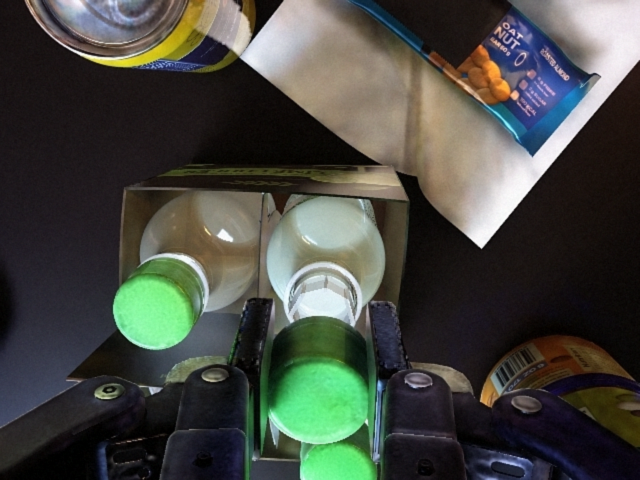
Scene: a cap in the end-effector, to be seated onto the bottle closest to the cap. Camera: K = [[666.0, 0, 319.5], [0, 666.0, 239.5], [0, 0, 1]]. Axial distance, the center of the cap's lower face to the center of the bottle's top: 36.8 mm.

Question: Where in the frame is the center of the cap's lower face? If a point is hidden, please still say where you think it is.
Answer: [319, 360]
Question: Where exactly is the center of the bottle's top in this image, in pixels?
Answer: [321, 319]
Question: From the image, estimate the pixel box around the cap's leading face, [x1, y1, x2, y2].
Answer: [268, 315, 370, 403]
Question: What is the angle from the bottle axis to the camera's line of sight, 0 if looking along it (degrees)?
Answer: 20
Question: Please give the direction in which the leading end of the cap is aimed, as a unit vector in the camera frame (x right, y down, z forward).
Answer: [0.02, -0.37, 0.93]
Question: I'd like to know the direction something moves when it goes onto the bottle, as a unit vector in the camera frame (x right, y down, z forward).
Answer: [0.03, -0.23, 0.97]
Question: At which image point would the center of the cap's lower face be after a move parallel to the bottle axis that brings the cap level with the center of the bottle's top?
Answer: [322, 311]
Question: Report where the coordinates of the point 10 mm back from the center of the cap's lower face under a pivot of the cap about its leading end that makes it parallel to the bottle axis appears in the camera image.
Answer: [318, 377]
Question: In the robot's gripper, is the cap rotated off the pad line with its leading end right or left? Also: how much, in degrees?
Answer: 0°
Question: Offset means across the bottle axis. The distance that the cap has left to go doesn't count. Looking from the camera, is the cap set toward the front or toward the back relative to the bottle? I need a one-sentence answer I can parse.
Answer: It is set toward the front.
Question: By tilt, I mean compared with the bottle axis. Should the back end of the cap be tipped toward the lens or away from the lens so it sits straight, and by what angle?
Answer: Toward the lens, 9°
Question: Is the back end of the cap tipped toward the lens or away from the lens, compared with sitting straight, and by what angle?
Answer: Away from the lens, 9°
